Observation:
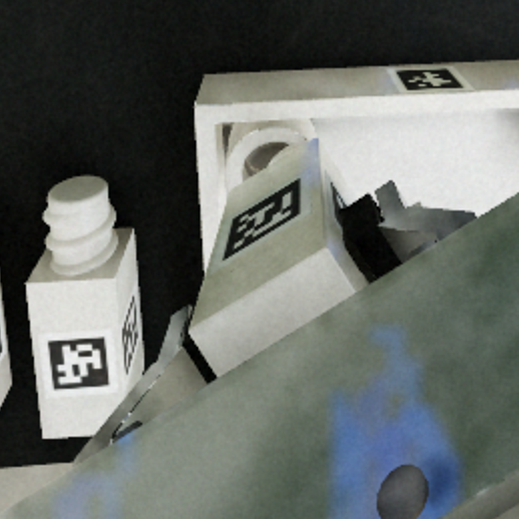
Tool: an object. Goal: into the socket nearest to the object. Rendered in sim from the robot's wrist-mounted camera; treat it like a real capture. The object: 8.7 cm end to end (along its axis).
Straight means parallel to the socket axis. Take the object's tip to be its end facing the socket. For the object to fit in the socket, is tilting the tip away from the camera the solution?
No
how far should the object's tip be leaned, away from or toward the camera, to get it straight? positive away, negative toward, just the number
-7°
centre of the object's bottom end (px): (300, 172)
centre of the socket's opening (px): (277, 174)
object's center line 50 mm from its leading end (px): (300, 250)
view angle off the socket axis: 28°
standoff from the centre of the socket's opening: 2.7 mm
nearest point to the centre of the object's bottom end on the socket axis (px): (277, 178)
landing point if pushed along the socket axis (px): (300, 168)
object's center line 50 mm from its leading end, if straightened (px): (312, 272)
